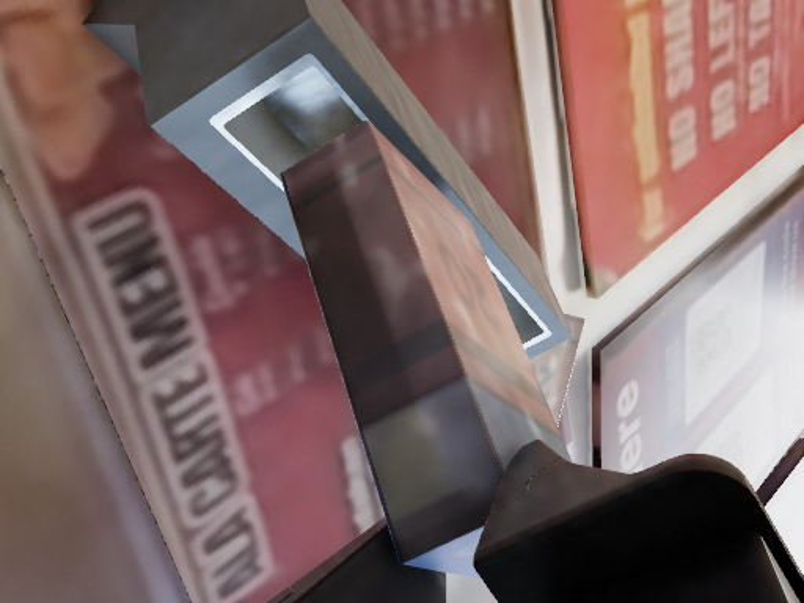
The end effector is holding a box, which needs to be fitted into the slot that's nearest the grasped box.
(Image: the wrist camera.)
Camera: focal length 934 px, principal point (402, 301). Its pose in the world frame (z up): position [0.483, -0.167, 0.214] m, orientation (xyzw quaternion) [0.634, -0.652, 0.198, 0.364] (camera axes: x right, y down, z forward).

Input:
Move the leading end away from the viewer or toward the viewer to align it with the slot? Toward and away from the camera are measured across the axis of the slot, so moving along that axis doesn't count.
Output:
toward
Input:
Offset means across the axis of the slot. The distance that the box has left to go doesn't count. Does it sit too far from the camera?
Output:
Yes.
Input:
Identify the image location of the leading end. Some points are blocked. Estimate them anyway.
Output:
(383, 200)
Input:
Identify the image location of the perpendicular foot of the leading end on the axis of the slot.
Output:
(347, 204)
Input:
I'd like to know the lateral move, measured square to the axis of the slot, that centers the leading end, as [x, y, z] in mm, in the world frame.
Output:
[-1.2, 6.9, -4.4]
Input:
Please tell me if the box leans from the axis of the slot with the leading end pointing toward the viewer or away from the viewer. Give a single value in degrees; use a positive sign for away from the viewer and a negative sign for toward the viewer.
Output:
-8.7
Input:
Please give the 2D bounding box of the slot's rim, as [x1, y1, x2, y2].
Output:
[221, 64, 435, 252]
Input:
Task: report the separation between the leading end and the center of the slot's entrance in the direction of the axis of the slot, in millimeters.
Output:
12.0
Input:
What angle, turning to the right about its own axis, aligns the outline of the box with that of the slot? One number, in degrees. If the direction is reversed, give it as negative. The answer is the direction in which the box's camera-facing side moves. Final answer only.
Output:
0.8
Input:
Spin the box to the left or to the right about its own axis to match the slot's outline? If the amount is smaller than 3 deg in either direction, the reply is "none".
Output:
none
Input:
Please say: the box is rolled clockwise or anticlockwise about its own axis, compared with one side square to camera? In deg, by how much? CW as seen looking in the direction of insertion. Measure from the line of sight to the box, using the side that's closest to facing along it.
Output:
17.3 deg anticlockwise
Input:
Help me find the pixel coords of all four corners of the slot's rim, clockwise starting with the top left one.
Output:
(221, 125), (313, 64), (435, 206), (356, 252)
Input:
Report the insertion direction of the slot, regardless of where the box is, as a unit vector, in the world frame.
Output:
[0.58, -0.36, -0.73]
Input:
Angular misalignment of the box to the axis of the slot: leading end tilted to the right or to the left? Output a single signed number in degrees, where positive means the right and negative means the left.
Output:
-1.9
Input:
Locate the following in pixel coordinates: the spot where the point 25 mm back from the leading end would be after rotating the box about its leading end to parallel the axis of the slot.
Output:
(410, 281)
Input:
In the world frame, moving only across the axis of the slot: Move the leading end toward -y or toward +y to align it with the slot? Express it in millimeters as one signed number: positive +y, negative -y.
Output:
6.9
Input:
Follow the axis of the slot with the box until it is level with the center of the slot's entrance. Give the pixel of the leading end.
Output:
(371, 165)
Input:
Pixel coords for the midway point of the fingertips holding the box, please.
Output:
(483, 486)
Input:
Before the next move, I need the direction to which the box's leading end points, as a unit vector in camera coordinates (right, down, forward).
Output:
[-0.30, -0.83, 0.48]
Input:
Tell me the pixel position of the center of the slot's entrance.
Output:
(337, 169)
